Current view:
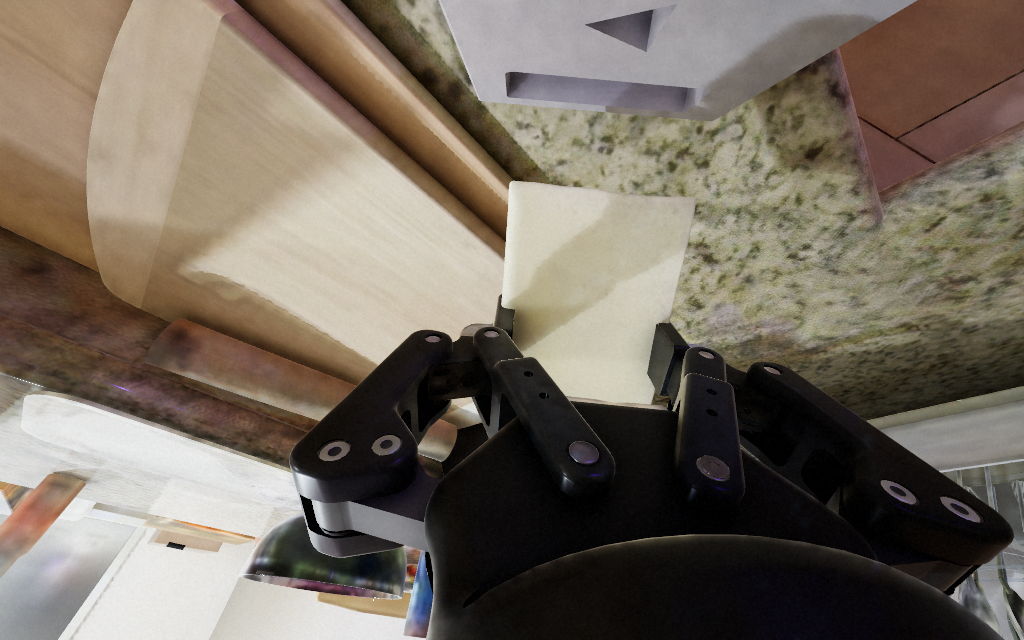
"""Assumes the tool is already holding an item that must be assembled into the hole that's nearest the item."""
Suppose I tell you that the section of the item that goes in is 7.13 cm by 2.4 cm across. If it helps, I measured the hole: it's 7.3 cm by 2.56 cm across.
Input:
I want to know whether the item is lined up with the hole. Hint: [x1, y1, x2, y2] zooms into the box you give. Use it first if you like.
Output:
[440, 0, 900, 460]
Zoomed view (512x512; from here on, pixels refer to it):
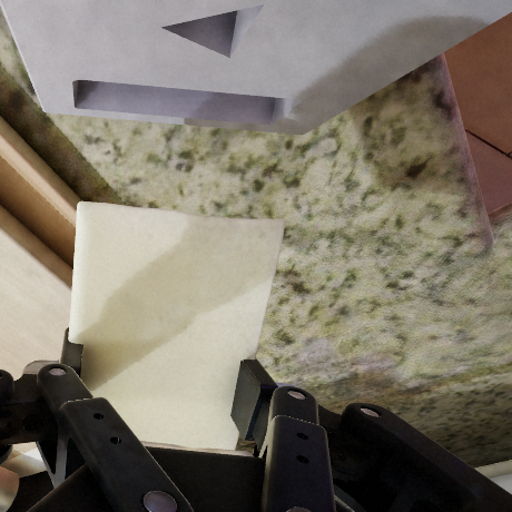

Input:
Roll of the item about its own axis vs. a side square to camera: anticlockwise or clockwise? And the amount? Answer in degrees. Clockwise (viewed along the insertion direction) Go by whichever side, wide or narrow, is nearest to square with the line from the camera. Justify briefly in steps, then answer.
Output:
Across its leading end, its midline runs from x=79, y=203 to x=273, y=220
Square to the camera, that would run from x=81, y=205 to x=279, y=219
So it's rolled about 10° clockwise
So: Clockwise, 10 deg

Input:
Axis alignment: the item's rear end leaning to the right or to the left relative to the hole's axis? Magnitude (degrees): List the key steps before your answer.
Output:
Leading end at x=175, y=212
50 mm back along its center line: x=156, y=347
If it were straight, that would be at x=155, y=347
The difference has a component of 0.8 px to the right
At about 2.6 px/mm, that's 0.8 / 2.6 = 0.3 mm
Its rear end leans asin(0.3 / 50) = 0° that way
So: 0 deg

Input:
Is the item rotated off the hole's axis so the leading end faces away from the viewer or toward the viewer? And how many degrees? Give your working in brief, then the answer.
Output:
Leading end at x=175, y=212
50 mm back along its center line: x=156, y=347
If it were straight, that would be at x=155, y=347
The difference has a component of 0.4 px away from the viewer
At about 0.54 px/mm, that's 0.4 / 0.54 = 0.7 mm
Its rear end leans asin(0.7 / 50) = 1° that way, so its leading end points toward the viewer
So: Toward, 1 deg

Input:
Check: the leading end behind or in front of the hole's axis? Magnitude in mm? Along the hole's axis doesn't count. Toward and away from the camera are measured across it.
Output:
In front, 0.4 mm
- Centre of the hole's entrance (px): x=179, y=104
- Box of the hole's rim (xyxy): [69, 78, 306, 125]
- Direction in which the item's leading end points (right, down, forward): [0.09, -0.96, -0.27]
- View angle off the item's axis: 84 deg
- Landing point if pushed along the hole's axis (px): x=191, y=103
